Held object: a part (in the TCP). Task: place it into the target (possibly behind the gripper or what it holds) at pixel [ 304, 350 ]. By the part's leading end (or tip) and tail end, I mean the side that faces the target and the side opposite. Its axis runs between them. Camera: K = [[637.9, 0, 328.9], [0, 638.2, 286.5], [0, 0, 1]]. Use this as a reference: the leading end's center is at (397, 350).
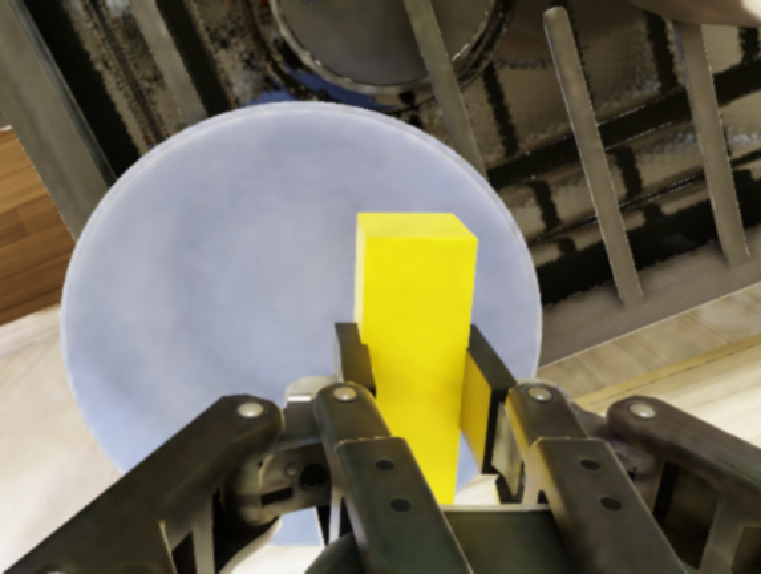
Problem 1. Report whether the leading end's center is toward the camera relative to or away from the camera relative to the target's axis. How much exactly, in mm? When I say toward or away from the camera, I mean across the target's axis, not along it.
toward, 12.7 mm
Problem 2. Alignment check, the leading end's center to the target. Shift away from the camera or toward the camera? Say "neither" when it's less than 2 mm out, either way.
away
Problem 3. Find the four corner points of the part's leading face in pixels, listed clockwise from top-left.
(356, 211), (453, 212), (433, 471), (349, 471)
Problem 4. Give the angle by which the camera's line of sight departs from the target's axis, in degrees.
23.9 degrees
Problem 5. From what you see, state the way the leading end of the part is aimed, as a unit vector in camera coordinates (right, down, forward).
[-0.03, -0.32, 0.95]
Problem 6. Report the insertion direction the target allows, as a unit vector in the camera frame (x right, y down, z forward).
[-0.05, -0.31, 0.95]
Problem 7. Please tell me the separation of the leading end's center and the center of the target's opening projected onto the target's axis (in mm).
40.7 mm
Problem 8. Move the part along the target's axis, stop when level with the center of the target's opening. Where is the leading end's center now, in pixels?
(380, 303)
